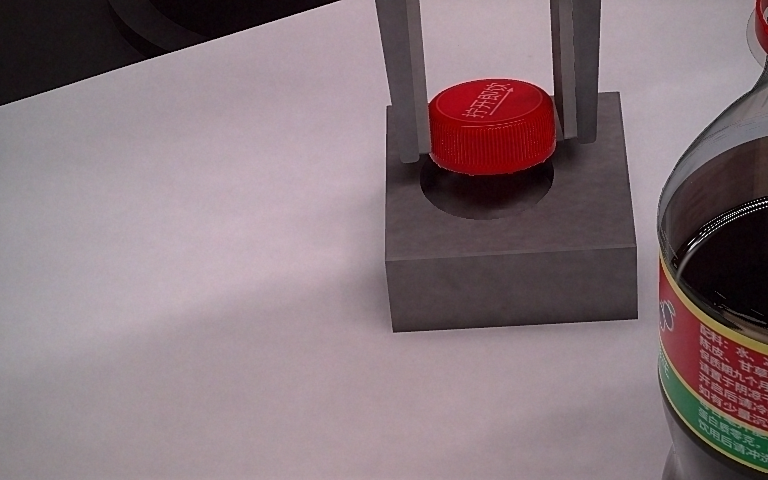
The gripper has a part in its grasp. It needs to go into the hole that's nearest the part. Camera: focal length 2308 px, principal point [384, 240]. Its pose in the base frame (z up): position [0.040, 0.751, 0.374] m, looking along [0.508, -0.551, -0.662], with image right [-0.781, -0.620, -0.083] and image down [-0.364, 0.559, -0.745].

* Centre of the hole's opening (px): [486, 175]
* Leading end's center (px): [492, 149]
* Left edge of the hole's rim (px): [419, 180]
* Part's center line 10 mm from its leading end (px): [489, 110]
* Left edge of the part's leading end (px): [429, 153]
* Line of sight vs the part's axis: 65 degrees
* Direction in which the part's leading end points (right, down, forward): [0.08, 0.89, 0.45]
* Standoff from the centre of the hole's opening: 5 mm
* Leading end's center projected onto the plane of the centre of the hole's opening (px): [493, 167]
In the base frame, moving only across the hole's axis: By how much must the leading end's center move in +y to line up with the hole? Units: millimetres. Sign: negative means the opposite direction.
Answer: 3
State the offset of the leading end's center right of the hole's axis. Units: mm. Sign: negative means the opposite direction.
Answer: 2
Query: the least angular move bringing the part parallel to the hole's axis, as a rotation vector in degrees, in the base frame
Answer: [-12, -9, 0]
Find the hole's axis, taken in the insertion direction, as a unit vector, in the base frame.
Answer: [0.00, 0.00, -1.00]
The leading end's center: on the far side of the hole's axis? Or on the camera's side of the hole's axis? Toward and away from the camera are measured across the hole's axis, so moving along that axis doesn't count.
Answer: Far side
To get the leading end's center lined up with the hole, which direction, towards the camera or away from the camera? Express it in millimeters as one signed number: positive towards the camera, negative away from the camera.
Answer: 3
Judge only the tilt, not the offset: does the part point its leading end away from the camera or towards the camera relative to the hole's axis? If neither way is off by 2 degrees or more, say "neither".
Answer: Towards
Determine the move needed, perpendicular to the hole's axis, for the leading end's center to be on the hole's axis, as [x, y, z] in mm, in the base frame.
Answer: [-0.4, 3.3, 0.0]
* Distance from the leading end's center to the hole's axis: 3 mm
